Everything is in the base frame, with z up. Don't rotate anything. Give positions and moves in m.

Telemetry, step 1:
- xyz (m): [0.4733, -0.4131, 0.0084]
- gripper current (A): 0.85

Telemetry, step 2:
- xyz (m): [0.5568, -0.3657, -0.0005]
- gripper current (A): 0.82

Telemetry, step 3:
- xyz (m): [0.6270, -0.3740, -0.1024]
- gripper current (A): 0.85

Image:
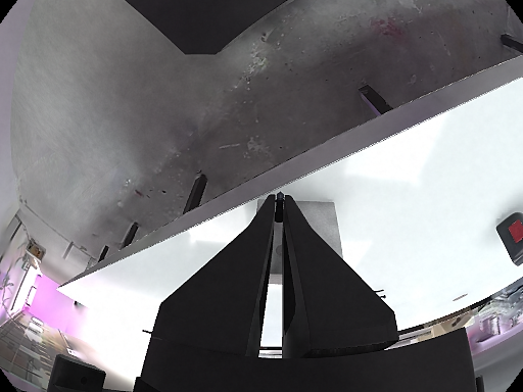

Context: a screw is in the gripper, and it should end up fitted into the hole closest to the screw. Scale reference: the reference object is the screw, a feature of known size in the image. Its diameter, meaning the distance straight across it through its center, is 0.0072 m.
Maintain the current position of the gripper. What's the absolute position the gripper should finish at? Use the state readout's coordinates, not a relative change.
[0.6270, -0.3740, -0.1024]
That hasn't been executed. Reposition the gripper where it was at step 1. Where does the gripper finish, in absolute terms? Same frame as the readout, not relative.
[0.4733, -0.4131, 0.0084]
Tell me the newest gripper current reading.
0.85 A
